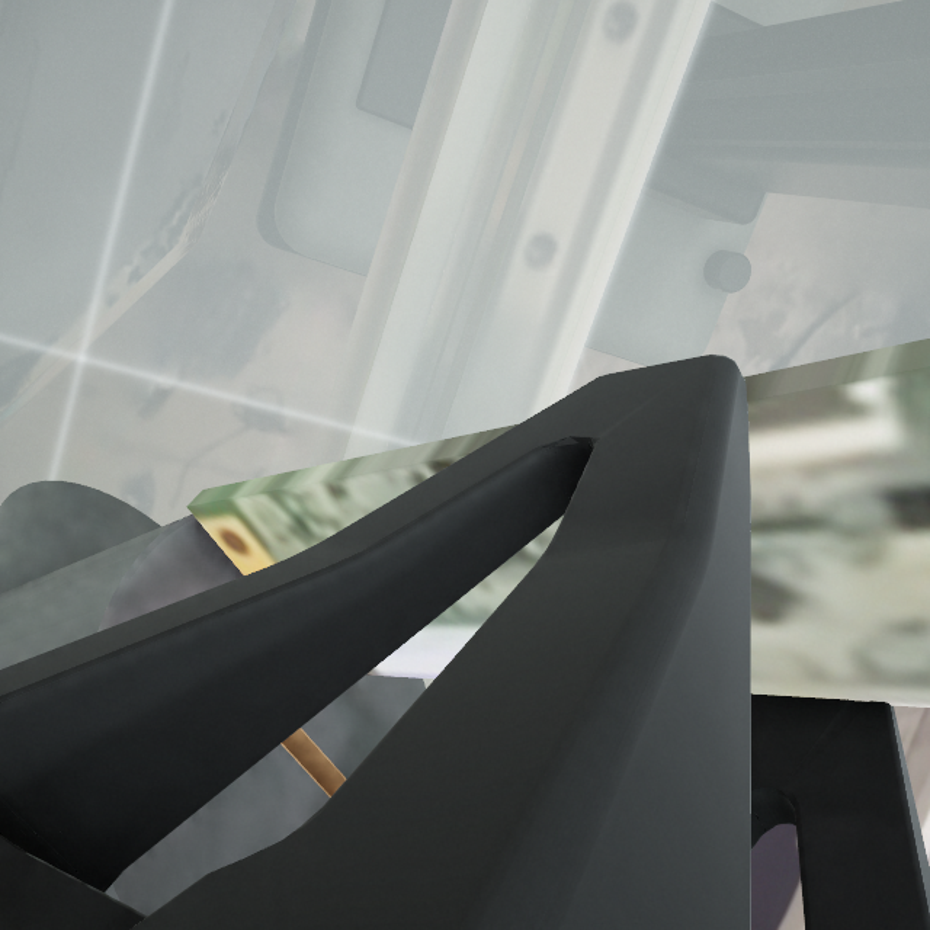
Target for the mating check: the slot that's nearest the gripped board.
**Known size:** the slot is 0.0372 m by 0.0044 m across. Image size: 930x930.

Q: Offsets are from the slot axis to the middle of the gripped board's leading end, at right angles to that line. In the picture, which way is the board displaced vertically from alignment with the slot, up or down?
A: Up
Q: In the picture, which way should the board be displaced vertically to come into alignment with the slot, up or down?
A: Down
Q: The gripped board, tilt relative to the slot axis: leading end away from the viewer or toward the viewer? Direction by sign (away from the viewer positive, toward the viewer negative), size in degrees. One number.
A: 16
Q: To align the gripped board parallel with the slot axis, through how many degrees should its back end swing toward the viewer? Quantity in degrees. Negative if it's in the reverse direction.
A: -16
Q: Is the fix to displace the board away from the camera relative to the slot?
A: Yes
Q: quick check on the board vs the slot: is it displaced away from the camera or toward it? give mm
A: toward the camera, 1.5 mm
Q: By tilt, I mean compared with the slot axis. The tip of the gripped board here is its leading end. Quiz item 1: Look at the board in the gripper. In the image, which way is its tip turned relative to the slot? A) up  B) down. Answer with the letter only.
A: A
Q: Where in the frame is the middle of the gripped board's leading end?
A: [265, 585]
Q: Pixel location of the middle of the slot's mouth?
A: [301, 746]
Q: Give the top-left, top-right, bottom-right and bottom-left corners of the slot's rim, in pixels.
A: [233, 654], [371, 808], [363, 832], [221, 676]
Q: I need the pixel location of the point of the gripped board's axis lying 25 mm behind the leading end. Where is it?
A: [369, 579]
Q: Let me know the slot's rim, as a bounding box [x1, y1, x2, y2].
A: [221, 654, 371, 832]
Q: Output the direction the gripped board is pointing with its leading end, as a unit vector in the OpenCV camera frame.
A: [-0.71, 0.12, 0.69]
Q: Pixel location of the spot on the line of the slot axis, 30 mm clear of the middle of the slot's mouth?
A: [464, 706]
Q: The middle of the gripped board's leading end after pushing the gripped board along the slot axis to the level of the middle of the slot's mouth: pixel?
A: [253, 589]
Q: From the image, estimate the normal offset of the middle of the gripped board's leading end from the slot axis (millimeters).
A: 25.3
